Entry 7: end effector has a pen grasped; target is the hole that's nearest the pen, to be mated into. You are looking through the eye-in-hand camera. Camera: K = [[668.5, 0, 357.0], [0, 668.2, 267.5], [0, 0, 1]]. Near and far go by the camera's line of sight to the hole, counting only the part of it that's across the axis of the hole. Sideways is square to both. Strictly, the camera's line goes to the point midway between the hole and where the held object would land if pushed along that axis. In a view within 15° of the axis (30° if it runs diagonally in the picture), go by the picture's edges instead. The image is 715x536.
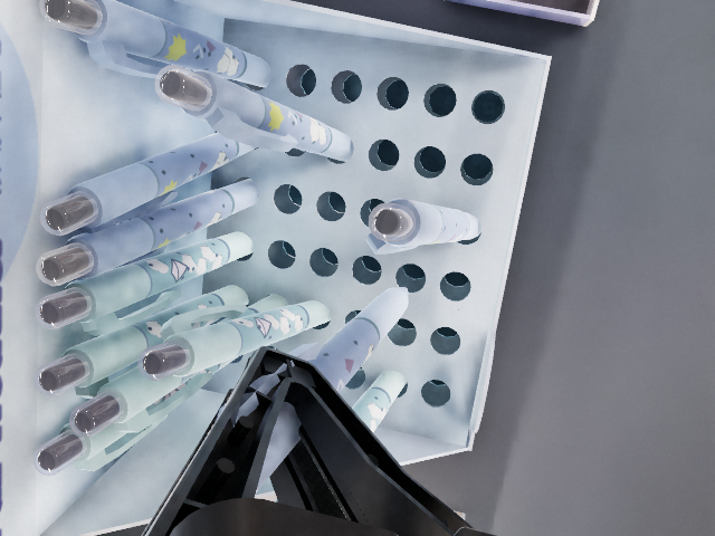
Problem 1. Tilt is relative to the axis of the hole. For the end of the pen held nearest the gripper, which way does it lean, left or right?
left
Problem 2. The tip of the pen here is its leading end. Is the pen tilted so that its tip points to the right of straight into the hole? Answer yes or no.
yes
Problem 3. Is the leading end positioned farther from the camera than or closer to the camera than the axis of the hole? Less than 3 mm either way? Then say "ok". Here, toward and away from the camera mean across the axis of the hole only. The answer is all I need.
ok
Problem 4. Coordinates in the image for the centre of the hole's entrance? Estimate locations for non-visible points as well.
(410, 278)
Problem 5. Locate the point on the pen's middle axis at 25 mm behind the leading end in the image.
(386, 310)
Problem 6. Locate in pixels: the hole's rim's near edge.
(416, 264)
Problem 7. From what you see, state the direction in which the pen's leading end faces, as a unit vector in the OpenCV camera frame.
[0.31, -0.22, 0.93]
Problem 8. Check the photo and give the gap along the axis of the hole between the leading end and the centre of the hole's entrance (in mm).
17.9
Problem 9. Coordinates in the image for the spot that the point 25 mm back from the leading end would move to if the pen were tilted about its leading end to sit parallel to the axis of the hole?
(395, 312)
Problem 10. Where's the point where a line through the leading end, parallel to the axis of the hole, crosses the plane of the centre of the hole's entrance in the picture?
(410, 277)
